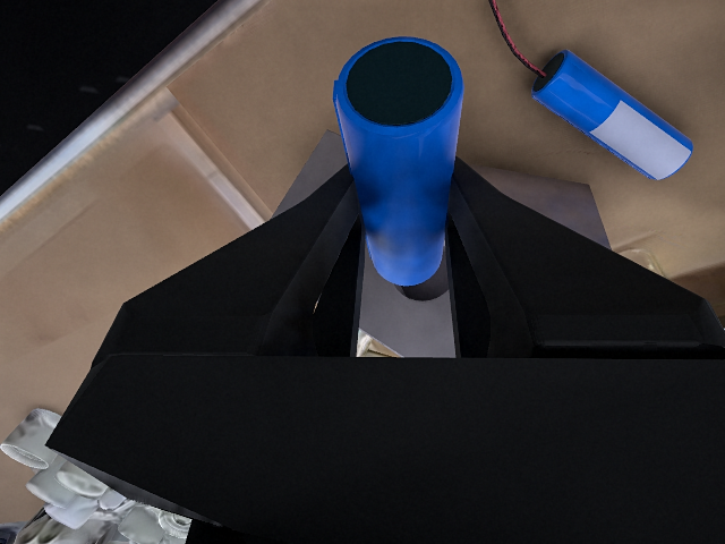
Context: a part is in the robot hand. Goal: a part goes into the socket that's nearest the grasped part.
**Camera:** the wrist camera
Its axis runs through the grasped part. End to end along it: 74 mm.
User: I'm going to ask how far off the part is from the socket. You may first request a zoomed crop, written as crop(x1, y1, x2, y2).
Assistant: crop(220, 80, 550, 410)
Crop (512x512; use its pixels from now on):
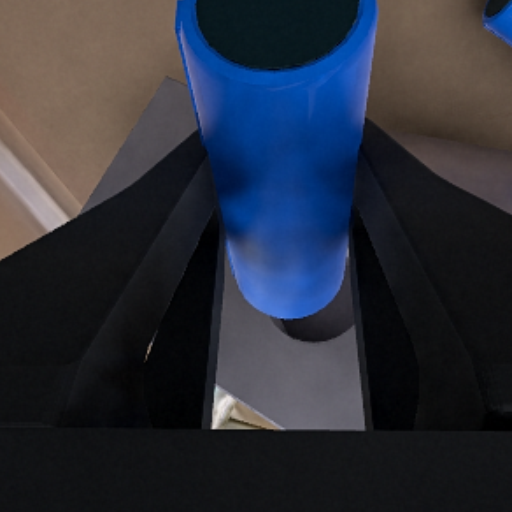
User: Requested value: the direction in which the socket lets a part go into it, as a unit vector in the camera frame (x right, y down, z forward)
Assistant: [0.31, 0.25, 0.92]
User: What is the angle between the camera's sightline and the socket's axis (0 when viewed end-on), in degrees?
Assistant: 19°
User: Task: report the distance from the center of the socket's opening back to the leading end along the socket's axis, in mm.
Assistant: 33 mm
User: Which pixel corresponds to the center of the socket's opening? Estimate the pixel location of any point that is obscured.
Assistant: (313, 290)
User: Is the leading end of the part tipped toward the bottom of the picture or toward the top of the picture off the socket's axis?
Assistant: down
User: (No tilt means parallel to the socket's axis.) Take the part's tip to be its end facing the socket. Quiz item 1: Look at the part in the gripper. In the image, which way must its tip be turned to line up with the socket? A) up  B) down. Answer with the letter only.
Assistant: A
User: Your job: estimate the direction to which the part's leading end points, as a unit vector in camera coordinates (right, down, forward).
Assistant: [0.11, 0.36, 0.93]
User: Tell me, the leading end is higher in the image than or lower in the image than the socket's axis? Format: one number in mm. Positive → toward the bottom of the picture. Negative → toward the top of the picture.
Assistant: +5
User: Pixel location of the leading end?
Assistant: (288, 270)
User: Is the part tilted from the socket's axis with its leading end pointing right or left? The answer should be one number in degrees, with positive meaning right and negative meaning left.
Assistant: -12
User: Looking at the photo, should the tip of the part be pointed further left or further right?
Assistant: It should be pointed further right.
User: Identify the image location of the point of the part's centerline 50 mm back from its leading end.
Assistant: (280, 129)
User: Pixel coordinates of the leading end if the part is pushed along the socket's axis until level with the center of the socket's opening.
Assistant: (318, 308)
